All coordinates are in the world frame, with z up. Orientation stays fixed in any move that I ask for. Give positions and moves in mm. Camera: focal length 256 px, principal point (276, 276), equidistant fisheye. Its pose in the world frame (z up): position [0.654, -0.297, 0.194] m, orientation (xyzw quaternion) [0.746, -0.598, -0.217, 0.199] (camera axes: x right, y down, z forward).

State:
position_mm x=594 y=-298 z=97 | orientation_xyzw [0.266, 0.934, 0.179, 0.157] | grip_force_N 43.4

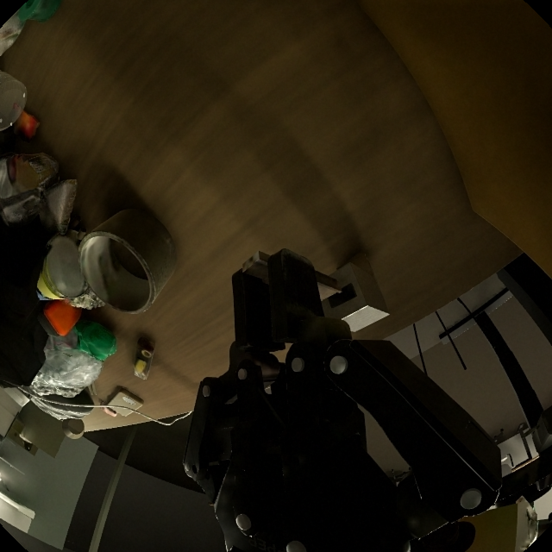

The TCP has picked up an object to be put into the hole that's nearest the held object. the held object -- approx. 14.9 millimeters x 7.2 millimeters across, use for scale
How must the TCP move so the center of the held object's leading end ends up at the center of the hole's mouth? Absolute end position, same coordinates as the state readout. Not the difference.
x=588 y=-308 z=90
